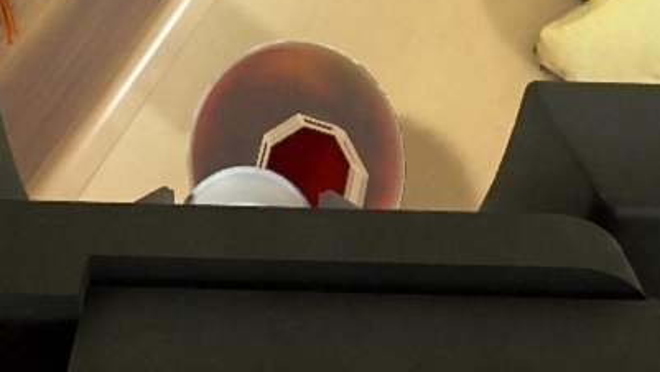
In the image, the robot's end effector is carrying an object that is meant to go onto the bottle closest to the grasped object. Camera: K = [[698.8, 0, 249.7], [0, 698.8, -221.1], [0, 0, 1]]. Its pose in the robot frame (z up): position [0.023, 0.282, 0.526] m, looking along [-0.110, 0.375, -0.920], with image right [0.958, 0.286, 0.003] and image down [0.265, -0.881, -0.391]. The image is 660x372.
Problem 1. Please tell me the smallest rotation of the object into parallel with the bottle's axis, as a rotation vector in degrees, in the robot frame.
[-8, -2, 0]
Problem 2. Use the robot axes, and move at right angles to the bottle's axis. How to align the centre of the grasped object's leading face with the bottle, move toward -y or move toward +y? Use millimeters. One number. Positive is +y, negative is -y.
15.3
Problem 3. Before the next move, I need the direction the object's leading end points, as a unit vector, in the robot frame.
[-0.04, 0.14, -0.99]
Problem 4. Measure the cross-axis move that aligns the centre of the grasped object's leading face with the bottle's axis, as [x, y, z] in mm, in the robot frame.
[10.8, 15.3, 0.0]
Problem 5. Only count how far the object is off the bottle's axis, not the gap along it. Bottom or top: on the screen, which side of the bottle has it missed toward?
bottom
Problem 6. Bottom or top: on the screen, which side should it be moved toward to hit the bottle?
top
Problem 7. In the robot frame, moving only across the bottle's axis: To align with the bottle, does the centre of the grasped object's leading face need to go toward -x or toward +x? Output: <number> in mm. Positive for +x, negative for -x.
10.8
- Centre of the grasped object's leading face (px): (245, 248)
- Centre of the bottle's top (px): (311, 182)
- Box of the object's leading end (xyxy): [169, 165, 320, 336]
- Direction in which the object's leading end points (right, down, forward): [0.00, 0.25, 0.97]
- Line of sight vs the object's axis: 19 degrees
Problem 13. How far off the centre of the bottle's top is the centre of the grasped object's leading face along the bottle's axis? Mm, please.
Unclear from nearly end-on: about 0 to 13 mm. A side view would help.
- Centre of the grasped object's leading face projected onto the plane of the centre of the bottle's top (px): (245, 242)
